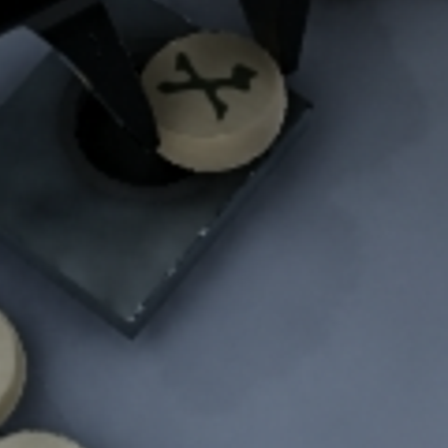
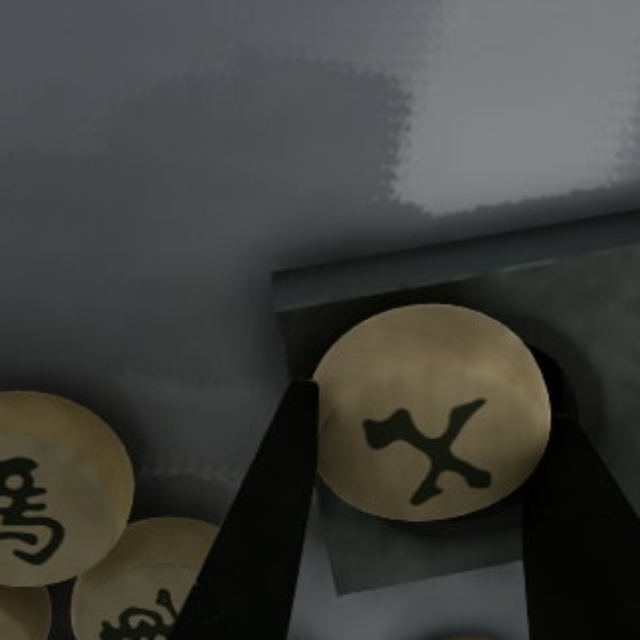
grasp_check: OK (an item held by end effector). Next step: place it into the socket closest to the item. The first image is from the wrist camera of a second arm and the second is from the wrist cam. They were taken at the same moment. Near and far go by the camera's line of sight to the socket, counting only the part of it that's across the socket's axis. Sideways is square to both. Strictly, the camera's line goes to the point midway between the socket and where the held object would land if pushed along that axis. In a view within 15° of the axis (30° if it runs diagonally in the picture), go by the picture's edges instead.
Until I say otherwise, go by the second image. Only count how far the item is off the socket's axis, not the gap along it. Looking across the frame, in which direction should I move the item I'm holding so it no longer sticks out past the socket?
To the right.
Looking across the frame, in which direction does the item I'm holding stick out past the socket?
To the left.
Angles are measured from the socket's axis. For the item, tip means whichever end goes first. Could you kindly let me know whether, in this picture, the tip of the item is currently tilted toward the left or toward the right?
The tip is tilted toward the right.
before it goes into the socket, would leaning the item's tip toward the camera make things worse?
yes
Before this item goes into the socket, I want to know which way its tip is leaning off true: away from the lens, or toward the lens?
Toward the lens
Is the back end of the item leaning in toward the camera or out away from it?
away
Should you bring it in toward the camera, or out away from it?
Out away from it
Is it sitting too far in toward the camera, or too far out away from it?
Too far in toward the camera
